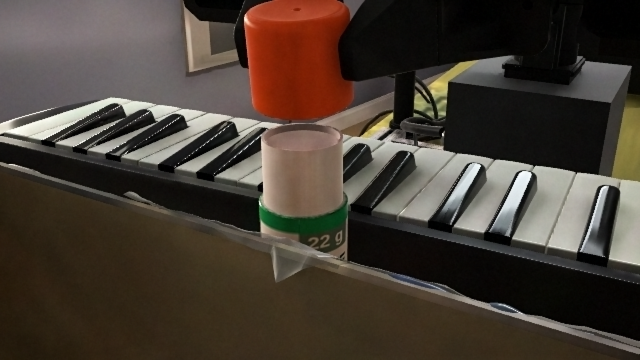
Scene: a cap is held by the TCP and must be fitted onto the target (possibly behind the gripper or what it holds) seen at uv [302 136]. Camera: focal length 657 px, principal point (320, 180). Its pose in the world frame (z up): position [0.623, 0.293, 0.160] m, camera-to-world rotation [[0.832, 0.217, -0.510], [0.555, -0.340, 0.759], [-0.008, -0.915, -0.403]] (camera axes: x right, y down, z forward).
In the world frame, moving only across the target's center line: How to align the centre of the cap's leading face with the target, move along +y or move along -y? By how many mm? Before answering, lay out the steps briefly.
Move right ≈ -0.5 mm, along [0.81, 0.58, 0.00]
Move farther from the camera ≈ 10.5 mm, along [-0.58, 0.81, 0.00]
y: -0.5 × 0.58 + 10.5 × 0.81 = 8.2 mm
So: +y, 8.2 mm
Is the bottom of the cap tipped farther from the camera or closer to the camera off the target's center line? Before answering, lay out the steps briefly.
If it were straight, the cap would be seen about 73° from end-on
It's seen about 68° from end-on
Its back end leans 73 - 68 = 5° closer to the camera, so its bottom points farther from the camera
So: farther
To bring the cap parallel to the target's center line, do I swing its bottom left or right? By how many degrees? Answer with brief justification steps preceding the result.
Bottom at (303, 99)
20 mm back along its center line: (297, 22)
If it were straight, that would be at (301, 20)
The difference has a component of 4.2 px left
At about 4.13 px/mm, that's 4.2 / 4.13 = 1.0 mm
Its back end leans asin(1.0 / 20) = 3° that way, so its bottom points right
So: left, 3°
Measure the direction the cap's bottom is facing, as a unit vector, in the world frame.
[-0.01, 0.11, -0.99]
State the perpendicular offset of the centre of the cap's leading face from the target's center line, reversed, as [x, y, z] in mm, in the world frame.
[-6.5, 8.3, 0.0]
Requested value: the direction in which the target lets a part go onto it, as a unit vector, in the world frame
[0.00, 0.00, -1.00]
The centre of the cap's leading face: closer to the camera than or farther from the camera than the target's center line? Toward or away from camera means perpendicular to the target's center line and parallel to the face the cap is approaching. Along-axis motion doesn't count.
closer
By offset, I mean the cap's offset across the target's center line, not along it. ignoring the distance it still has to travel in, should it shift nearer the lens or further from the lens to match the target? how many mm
further from the lens, 10.5 mm
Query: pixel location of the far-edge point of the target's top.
(301, 122)
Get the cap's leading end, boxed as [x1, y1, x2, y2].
[252, 81, 353, 120]
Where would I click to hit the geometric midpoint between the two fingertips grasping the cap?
(293, 60)
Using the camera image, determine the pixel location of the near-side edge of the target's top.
(302, 151)
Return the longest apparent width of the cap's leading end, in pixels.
101 px
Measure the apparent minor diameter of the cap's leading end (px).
38 px
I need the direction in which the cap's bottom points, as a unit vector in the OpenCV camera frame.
[0.06, 0.87, 0.49]
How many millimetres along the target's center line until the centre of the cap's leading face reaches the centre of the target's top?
13.7 mm
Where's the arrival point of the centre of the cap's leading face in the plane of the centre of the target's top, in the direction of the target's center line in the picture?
(304, 149)
